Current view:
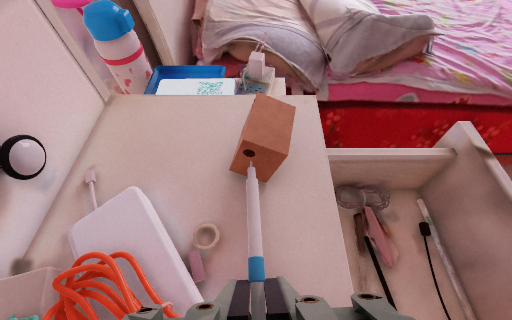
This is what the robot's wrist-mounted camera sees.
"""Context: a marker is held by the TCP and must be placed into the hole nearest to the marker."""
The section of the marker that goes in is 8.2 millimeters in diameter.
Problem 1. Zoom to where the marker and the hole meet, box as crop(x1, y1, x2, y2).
crop(200, 120, 300, 220)
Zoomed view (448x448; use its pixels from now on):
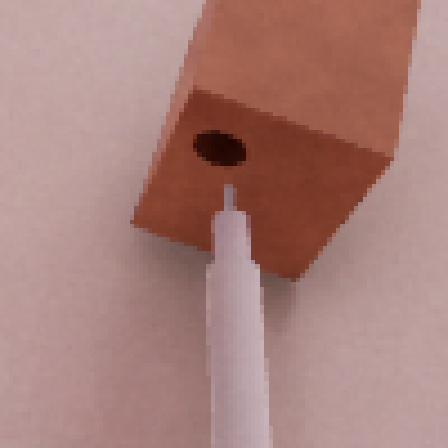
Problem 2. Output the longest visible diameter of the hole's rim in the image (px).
57
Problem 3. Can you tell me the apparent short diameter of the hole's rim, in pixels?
33
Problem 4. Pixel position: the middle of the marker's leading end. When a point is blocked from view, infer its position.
[228, 185]
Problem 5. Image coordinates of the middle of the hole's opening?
[220, 149]
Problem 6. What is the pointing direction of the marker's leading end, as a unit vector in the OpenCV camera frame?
[-0.05, -0.83, 0.55]
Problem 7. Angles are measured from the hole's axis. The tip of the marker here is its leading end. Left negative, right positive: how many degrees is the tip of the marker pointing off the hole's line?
-15°
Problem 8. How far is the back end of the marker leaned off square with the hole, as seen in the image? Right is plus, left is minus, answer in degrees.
15°
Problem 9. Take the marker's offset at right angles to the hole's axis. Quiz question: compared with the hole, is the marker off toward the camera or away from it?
Toward it
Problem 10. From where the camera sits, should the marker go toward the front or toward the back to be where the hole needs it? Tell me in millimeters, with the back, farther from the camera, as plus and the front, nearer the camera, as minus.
+4.1 mm
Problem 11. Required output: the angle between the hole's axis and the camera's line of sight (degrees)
55
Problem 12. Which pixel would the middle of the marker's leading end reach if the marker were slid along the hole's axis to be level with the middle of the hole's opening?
[240, 140]
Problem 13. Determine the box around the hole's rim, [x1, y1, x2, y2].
[192, 131, 247, 166]
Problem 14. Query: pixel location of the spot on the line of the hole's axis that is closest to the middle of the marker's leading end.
[207, 194]
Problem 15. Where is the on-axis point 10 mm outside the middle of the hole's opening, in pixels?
[207, 196]
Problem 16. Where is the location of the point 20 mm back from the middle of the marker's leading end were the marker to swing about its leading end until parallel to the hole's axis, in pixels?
[200, 291]
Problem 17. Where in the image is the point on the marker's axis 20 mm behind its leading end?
[233, 294]
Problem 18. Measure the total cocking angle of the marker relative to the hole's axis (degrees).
15
